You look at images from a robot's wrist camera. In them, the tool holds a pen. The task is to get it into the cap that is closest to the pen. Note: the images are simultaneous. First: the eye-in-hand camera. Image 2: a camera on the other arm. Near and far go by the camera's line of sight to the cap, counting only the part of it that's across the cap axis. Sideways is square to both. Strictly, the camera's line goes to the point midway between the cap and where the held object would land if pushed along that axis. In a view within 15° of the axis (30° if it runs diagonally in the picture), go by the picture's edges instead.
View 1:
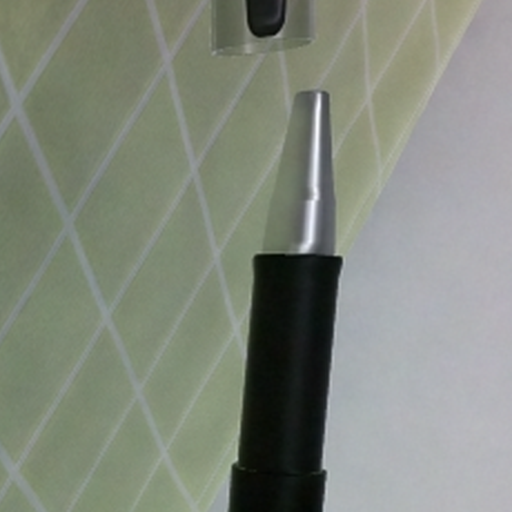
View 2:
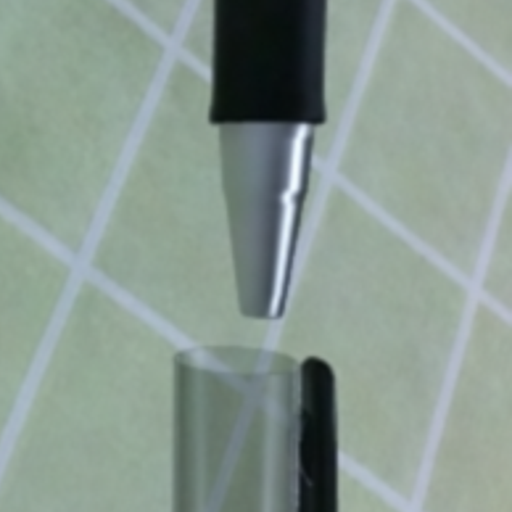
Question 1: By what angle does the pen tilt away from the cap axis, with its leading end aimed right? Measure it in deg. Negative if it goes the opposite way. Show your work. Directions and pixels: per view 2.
Leading end at [261, 317]
20 mm back along its center line: [267, 66]
If it were straight, that would be at [266, 65]
The difference has a component of 1.9 px right
At about 14.01 px/mm, that's 1.9 / 14.01 = 0.1 mm
Its tail end leans asin(0.1 / 20) = 0° that way
Answer: 0
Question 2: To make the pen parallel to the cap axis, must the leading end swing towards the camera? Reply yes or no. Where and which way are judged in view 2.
no
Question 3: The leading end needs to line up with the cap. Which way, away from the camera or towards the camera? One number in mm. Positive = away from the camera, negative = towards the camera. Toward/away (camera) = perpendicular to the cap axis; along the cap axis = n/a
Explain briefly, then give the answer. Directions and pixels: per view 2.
View 2: leading end at [261, 317], cap at [235, 359]
View 1: leading end at [312, 92], cap at [262, 47]
Let g be the gap along the axis, d the offset away from view 2's camera, and s the offset to the right in view 2
s ≈ 1.9 mm
In view 2 it looks 3.5 mm out along the axis: 0.97 g + 0.24 d = 3.5
In view 1 it looks 4.5 mm across the axis (right is positive): -0.9 d + 0.45 s = 4.5
Solving: g = 4.6 mm, d = -4.0 mm
Answer: 4.0
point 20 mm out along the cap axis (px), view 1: [265, 258]
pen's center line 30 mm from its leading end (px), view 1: [284, 402]
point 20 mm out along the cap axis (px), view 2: [239, 121]
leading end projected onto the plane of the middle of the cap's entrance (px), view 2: [260, 373]
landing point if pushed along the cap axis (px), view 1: [311, 41]
